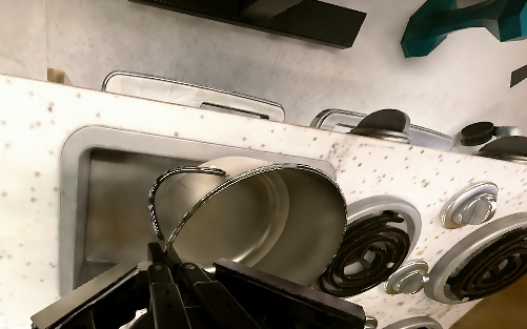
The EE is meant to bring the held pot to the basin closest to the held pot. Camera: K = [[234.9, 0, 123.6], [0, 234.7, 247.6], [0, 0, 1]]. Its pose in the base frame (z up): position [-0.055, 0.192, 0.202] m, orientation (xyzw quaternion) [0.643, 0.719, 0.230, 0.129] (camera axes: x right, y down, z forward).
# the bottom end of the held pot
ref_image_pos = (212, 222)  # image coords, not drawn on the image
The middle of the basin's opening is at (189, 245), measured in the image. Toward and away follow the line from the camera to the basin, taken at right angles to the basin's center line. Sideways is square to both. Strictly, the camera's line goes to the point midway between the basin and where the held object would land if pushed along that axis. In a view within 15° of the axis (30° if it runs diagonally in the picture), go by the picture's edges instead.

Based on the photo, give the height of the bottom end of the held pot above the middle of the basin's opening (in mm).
11.8
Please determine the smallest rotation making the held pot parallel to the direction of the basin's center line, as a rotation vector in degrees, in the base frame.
[1, -1, 0]
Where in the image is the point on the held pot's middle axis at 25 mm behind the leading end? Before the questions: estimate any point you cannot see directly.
(226, 235)
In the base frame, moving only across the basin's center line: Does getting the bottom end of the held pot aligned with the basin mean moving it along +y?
No
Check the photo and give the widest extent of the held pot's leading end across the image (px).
123
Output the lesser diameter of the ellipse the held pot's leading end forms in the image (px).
93
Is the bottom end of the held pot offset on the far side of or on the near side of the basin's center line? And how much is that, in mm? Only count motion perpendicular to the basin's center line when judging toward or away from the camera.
12.2 mm to the near side
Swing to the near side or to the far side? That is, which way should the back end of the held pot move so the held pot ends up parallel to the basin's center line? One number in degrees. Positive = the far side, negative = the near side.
-2
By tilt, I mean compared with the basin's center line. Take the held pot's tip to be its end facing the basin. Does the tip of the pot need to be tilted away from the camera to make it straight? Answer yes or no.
yes
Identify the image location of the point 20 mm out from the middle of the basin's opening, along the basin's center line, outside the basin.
(196, 255)
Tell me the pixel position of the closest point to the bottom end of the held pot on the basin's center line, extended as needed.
(193, 251)
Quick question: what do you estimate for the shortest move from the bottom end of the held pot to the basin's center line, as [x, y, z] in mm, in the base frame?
[31.2, -9.4, 0.0]
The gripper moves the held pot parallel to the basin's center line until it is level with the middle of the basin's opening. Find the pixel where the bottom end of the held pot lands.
(207, 217)
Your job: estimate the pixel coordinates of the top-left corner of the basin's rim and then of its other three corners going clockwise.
(79, 144), (326, 178), (255, 307), (72, 301)
